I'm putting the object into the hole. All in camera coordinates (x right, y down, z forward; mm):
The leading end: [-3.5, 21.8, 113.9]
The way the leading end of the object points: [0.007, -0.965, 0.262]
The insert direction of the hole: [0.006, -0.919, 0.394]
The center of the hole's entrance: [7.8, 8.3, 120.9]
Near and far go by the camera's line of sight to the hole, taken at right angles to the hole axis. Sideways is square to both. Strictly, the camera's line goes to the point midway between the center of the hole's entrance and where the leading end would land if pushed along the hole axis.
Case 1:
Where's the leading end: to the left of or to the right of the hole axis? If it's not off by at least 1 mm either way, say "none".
left
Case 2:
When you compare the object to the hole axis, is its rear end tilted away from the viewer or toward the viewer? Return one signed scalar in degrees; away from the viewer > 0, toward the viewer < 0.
8
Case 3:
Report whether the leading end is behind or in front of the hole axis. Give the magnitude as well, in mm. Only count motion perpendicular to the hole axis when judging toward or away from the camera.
1 mm in front
